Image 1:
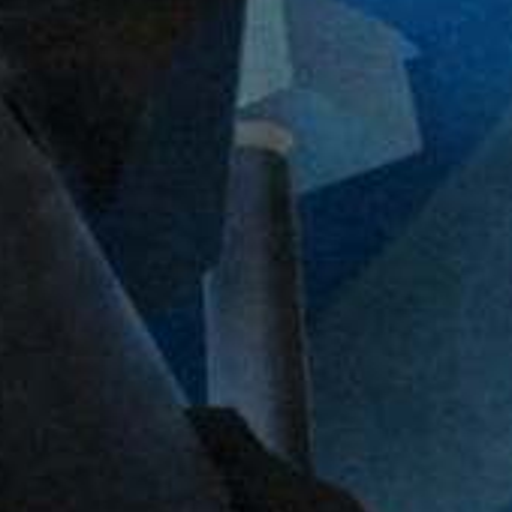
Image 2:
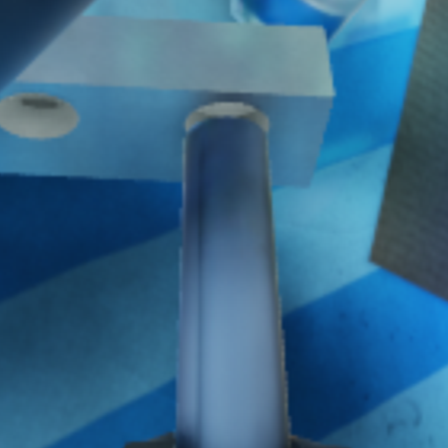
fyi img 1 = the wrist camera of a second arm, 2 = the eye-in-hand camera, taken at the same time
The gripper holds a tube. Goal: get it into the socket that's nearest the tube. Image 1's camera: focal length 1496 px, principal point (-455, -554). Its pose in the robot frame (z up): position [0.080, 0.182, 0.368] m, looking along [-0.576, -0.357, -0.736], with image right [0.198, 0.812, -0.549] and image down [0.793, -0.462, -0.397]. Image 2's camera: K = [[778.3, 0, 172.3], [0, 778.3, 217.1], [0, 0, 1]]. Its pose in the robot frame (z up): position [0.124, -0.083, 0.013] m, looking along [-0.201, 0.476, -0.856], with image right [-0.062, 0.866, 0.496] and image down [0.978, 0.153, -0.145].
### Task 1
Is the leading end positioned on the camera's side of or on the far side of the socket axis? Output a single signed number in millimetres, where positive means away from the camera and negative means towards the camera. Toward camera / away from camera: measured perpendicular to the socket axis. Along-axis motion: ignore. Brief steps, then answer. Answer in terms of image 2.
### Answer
Image 2: leading end at (225, 139), socket at (226, 125)
Image 1: leading end at (245, 167), socket at (245, 144)
Let g be the gap along the axis, d the offset away from image 2's camera, and s the offset to the right in image 2
s ≈ -0.6 mm
In image 2 it looks 5.4 mm out along the axis: 0.69 g + 0.72 d = 5.4
In image 1 it looks -0.8 mm across the axis (right is positive): 0.76 d + 0.65 s = -0.8
Solving: g = 8.4 mm, d = -0.5 mm
So: -0.5

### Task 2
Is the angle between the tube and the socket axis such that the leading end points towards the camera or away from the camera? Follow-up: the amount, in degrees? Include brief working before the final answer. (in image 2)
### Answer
If it were straight, the tube would be seen about 45° from end-on
It's seen about 40° from end-on
Its tail end leans 45 - 40 = 5° towards the camera, so its leading end points away from the camera
So: away, 5°
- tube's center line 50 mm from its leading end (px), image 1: (254, 317)
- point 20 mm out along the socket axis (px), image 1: (252, 202)
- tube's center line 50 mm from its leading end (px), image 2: (227, 230)
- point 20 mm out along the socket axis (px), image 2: (227, 161)
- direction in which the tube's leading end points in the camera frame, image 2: [0.03, -0.72, 0.70]
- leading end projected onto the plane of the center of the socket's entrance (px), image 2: (225, 125)
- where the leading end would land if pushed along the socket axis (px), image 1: (242, 144)
